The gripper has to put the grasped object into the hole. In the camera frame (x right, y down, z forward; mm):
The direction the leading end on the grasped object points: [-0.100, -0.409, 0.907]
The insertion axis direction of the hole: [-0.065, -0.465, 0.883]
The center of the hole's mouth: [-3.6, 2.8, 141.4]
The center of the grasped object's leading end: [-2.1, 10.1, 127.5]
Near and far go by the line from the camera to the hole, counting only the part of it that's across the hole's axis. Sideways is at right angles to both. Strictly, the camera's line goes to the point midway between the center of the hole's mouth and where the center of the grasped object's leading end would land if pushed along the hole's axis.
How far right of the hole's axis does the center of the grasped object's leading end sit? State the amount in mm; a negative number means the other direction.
+0.5
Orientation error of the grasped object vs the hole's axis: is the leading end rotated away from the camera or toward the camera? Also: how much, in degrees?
away, 3.4 degrees
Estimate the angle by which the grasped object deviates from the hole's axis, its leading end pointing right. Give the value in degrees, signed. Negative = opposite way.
-2.2
